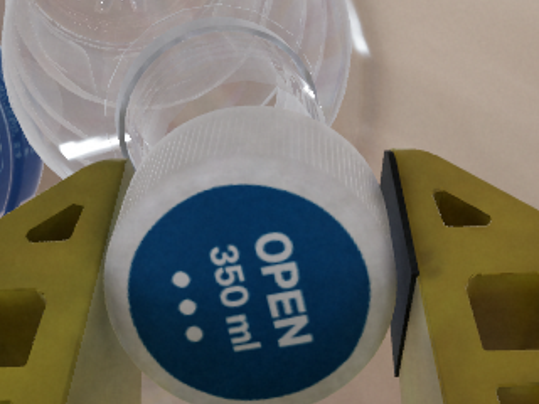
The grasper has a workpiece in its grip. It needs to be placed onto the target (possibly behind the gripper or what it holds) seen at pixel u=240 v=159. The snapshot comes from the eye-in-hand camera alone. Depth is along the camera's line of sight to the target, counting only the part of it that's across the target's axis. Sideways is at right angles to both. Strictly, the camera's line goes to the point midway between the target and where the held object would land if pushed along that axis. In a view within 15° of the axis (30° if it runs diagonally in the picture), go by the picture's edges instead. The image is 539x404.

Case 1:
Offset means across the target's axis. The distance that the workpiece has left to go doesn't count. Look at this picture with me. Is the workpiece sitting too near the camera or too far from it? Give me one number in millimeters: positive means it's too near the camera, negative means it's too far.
+1.3 mm

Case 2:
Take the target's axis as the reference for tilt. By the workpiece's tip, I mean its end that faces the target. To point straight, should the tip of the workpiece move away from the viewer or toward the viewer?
toward

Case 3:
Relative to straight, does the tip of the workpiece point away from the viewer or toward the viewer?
away

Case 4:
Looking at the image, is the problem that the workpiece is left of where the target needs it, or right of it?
It's left of it.

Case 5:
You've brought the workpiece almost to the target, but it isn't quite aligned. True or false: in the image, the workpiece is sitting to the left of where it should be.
True

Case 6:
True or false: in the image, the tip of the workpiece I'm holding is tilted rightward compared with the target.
True

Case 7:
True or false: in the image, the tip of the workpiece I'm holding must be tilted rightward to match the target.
False
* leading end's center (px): (254, 229)
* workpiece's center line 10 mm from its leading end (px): (251, 272)
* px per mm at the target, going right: 7.4
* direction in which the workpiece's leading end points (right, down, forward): [0.01, -0.29, 0.96]
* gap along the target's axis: 20.2 mm
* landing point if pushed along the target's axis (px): (220, 160)
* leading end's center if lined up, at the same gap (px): (278, 227)
